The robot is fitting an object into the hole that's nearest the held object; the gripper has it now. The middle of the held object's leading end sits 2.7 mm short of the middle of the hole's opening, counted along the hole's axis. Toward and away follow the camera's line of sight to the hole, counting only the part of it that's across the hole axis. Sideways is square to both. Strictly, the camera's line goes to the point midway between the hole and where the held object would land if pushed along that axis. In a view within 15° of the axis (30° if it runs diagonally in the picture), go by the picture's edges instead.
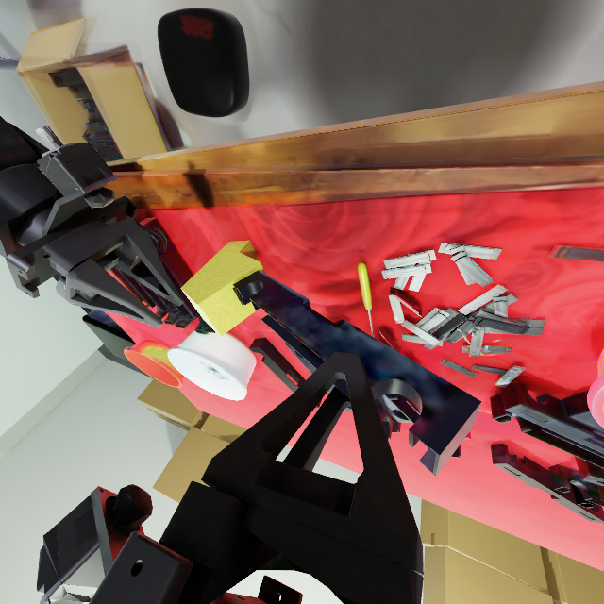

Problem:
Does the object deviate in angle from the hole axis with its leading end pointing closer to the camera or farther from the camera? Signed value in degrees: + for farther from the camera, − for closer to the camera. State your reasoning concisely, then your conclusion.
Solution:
If it were straight, the object would be seen about 36° from end-on
It's seen about 32° from end-on
Its back end leans 36 - 32 = 4° closer to the camera, so its leading end points farther from the camera
=> 4
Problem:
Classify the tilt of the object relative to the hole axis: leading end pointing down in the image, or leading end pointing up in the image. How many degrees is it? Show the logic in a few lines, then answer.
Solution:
Leading end at [250, 286]
50 mm back along its center line: [277, 305]
If it were straight, that would be at [281, 304]
The difference has a component of 3.0 px down in the image
At about 1.22 px/mm, that's 3.0 / 1.22 = 2.5 mm
Its back end leans asin(2.5 / 50) = 3° that way, so its leading end points up in the image
=> 3° up
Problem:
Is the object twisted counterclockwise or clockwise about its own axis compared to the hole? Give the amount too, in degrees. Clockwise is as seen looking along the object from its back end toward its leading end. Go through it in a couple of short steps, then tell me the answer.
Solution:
Across its leading end, its midline runs from [237, 293] to [263, 278]
Matched to the hole, that would run from [237, 294] to [262, 278]
So it's rolled about 2° clockwise
=> 2° clockwise
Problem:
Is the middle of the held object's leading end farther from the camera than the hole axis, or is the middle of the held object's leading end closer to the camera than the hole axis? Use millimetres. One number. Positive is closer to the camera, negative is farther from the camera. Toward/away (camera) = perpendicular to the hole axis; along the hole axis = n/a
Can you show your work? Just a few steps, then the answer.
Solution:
Leading end at [250, 286], hole at [250, 288]
Gap along the axis ≈ 2.7 mm
Pushed straight in, it lands at [249, 285]
Its miss has a component of 2.7 px closer to the camera
Scale that way ≈ 0.86 px/mm
Offset = 2.7 / 0.86 = 3.1 mm
=> 3.1
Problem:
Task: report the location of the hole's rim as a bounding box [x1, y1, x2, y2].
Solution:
[232, 271, 266, 305]
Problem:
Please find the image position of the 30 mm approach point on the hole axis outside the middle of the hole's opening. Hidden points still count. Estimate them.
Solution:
[267, 299]
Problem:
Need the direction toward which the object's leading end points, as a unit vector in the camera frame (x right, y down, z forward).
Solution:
[-0.58, -0.37, 0.72]
